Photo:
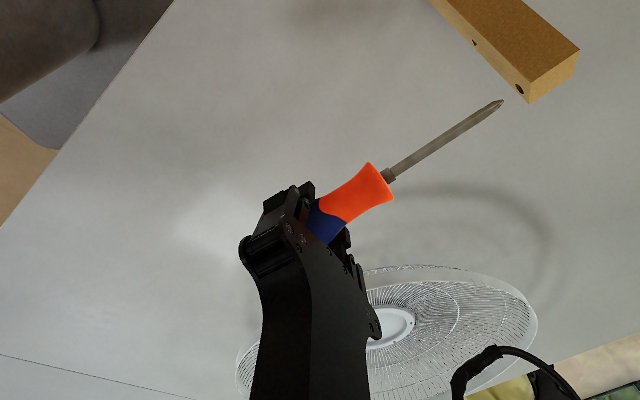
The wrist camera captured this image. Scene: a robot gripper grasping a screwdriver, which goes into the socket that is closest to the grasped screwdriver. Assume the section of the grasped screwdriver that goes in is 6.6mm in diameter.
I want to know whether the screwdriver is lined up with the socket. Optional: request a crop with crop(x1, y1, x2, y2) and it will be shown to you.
crop(460, 50, 560, 150)
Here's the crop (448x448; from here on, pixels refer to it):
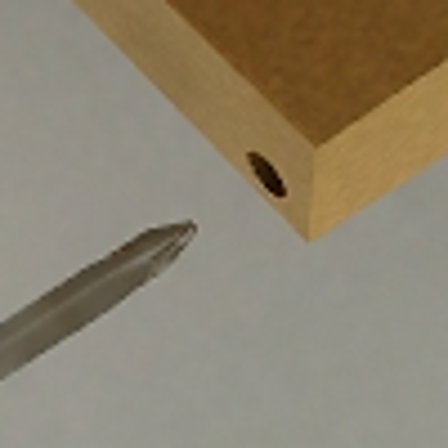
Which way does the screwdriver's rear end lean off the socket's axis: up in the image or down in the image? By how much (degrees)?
up, 1°
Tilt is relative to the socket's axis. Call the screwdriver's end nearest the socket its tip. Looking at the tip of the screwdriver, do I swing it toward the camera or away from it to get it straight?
Toward
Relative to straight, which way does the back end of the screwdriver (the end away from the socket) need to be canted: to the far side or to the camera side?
Far side
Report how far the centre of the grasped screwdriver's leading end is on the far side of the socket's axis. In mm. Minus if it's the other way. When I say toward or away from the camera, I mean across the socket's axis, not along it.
-1
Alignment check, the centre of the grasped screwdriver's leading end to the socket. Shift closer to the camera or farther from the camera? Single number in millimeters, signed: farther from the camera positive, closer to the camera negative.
+1
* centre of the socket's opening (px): (266,174)
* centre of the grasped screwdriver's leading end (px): (193,225)
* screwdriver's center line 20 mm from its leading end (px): (53,317)
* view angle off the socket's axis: 75°
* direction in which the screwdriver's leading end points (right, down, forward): [0.81, -0.55, -0.19]
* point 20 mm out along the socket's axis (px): (119,274)
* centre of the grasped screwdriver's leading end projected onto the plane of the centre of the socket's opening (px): (268,174)
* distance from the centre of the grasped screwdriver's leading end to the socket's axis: 1 mm
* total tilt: 9°
